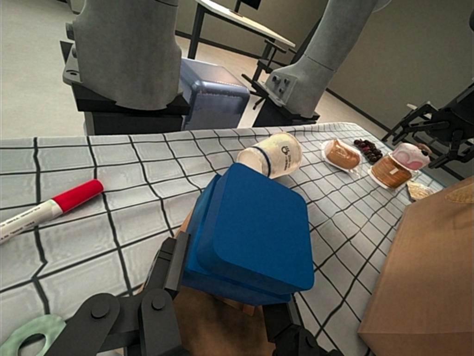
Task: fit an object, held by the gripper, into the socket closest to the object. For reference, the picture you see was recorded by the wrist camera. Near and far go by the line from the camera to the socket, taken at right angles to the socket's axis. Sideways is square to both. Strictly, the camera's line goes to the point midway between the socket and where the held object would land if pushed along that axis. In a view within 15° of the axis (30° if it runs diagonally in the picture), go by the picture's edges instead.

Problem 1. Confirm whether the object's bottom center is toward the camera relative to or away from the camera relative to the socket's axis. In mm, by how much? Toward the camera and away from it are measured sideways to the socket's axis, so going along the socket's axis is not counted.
toward, 5.8 mm
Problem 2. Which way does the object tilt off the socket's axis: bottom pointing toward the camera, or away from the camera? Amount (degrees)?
away, 3°
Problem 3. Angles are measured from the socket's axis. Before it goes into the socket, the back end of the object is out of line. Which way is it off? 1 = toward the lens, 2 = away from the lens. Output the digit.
1
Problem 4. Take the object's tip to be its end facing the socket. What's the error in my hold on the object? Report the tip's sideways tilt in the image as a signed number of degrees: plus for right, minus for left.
-12°
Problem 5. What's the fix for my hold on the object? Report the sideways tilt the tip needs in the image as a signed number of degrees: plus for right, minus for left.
12°
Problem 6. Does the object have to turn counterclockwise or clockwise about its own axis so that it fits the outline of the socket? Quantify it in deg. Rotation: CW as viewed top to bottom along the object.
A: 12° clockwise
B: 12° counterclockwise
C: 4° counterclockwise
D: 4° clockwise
A
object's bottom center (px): (224, 247)
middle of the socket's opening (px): (226, 255)
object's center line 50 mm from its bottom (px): (262, 223)
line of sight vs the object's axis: 31°
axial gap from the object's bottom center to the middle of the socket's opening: 15.7 mm
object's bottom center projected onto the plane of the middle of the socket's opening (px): (217, 256)
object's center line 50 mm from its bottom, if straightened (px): (251, 208)
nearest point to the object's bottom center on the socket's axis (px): (233, 246)
